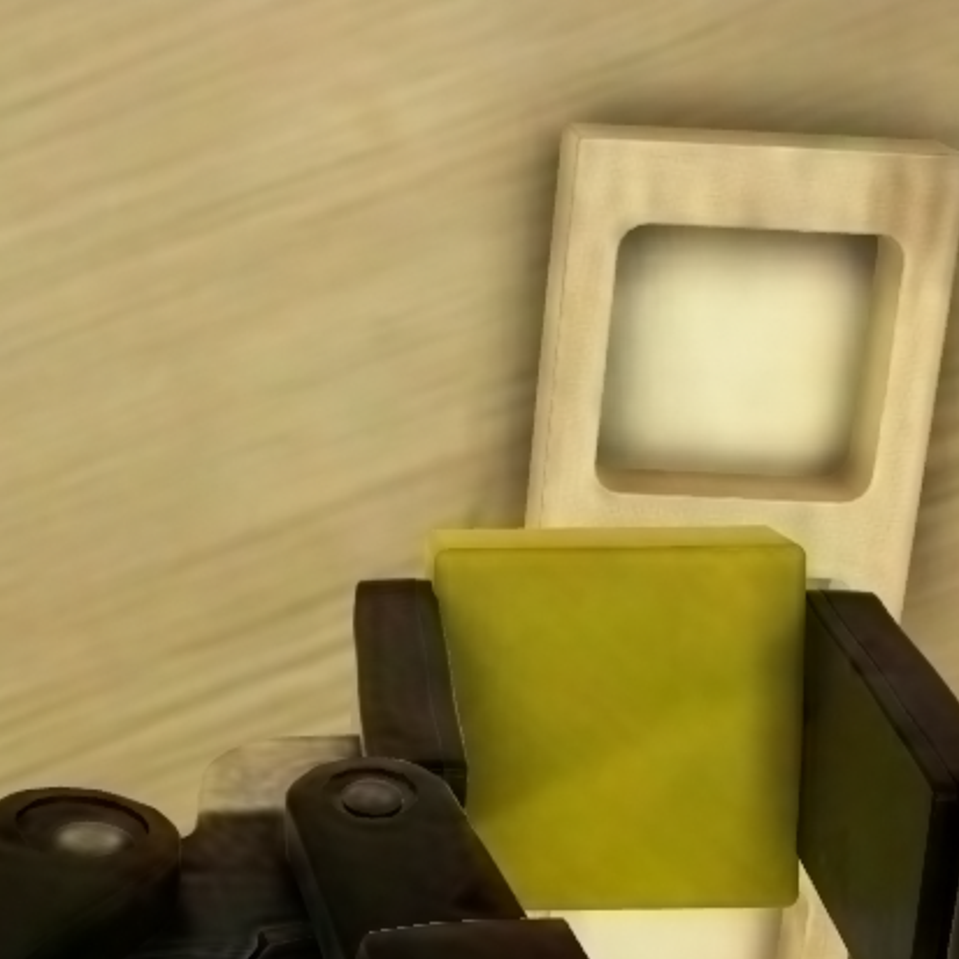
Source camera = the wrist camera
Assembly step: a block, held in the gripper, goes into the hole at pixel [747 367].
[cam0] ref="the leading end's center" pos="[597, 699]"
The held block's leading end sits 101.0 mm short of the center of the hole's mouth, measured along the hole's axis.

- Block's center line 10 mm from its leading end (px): [618, 730]
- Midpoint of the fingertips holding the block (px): [601, 684]
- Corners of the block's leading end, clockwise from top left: [423, 527], [774, 523], [767, 867], [423, 871]
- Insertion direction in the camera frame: [0.00, -0.29, 0.96]
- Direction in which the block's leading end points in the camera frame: [-0.01, -0.12, 0.99]
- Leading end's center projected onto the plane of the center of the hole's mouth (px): [473, 390]
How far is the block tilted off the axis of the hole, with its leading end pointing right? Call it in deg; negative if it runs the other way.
0
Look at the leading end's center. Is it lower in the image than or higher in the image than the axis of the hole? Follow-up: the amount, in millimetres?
3.3 mm lower
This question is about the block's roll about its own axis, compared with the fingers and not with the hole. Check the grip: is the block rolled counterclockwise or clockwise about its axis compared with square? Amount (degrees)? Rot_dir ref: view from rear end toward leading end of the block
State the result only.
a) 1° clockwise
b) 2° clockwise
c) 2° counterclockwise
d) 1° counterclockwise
c
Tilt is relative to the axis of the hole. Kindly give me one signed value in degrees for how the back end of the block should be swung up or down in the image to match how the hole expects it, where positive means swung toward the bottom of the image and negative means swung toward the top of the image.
+10°
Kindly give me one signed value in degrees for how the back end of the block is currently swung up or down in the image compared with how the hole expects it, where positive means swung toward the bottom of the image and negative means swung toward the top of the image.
-10°
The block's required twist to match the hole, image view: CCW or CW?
CW
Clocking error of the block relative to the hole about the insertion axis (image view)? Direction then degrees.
CCW 3 deg
